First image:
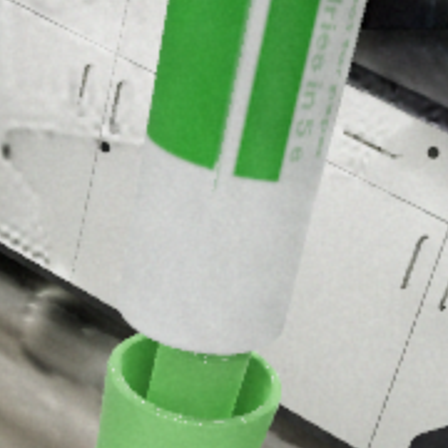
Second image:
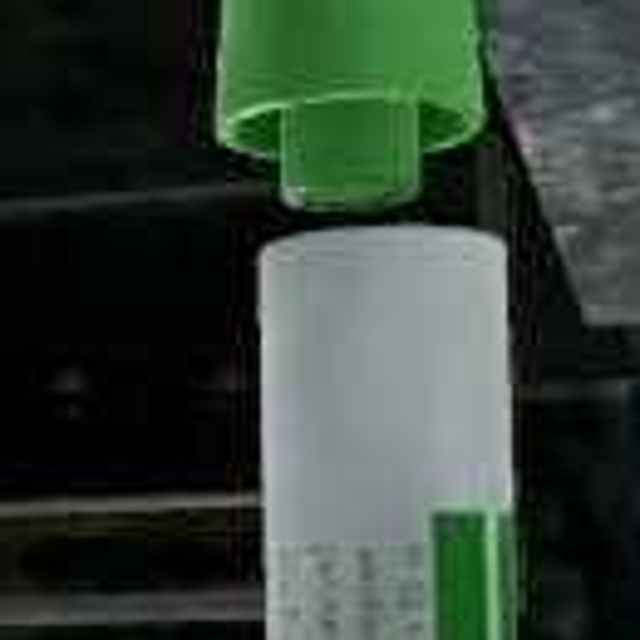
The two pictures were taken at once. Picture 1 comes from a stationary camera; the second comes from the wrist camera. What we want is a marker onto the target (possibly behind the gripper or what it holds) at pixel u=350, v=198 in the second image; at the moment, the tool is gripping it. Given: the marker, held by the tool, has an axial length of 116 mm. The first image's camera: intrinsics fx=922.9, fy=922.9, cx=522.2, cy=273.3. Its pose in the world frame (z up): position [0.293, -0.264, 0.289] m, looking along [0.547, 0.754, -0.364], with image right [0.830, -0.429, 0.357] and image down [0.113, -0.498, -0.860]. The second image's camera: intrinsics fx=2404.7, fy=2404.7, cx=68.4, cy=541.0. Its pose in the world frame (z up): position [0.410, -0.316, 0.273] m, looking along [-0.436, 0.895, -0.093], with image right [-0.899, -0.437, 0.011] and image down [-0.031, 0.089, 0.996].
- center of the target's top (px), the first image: [208, 337]
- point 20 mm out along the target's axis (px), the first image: [254, 172]
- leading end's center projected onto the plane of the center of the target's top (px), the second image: [380, 196]

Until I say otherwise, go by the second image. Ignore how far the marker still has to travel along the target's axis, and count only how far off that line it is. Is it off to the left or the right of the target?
right

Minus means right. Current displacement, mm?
-2.0 mm
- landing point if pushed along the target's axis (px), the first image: [195, 342]
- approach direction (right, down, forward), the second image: [-0.01, -1.00, 0.09]
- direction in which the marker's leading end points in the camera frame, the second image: [-0.02, -1.00, 0.03]
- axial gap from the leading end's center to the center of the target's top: 3.3 mm

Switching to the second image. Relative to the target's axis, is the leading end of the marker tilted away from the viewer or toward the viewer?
toward
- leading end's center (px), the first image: [202, 316]
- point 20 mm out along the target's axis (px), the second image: [356, 483]
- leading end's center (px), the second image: [381, 243]
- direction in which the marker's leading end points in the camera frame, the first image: [-0.30, 0.89, 0.34]
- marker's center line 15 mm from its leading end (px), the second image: [386, 459]
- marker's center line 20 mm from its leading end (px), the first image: [239, 139]

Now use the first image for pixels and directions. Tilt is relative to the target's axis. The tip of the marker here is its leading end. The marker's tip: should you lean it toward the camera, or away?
away

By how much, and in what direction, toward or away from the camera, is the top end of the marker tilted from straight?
2° away from the camera
